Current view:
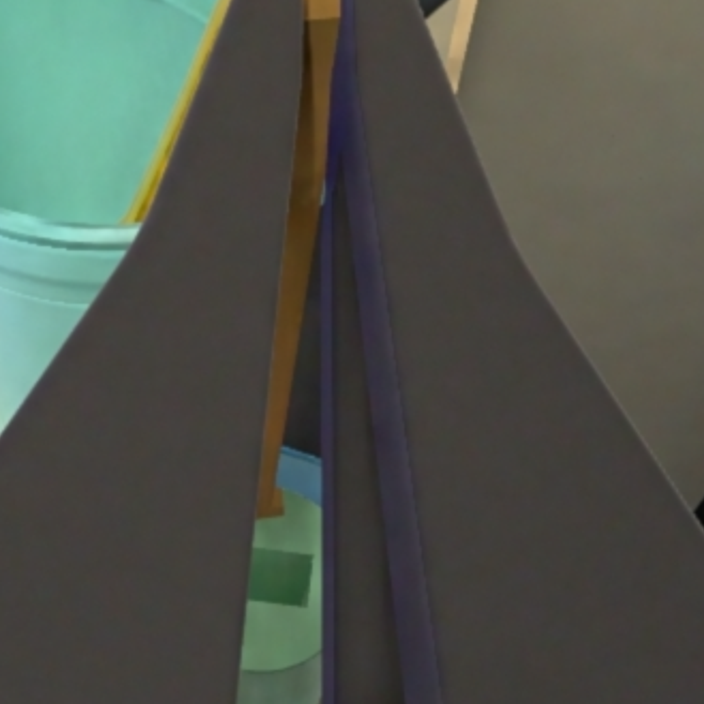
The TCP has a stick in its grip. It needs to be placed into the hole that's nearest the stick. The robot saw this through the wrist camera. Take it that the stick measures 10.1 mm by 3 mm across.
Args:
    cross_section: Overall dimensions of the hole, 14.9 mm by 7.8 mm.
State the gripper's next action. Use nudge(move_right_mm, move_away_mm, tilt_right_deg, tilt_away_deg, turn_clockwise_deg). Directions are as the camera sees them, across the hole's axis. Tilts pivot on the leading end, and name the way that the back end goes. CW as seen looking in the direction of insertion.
nudge(3.0, -5.2, 0, 1, 15)

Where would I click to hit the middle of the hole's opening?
(260, 574)

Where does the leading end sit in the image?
(248, 510)

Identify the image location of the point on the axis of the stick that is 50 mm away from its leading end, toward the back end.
(265, 358)

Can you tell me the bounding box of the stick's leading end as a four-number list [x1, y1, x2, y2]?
[211, 495, 284, 524]

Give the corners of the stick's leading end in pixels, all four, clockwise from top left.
(211, 504), (281, 495), (284, 516), (214, 524)

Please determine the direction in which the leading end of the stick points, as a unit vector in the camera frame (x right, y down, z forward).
[-0.04, 0.55, 0.83]

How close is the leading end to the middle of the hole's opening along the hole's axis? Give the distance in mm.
11 mm

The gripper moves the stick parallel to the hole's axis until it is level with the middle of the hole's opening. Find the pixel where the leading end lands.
(244, 537)

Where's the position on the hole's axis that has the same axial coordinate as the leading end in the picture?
(264, 549)
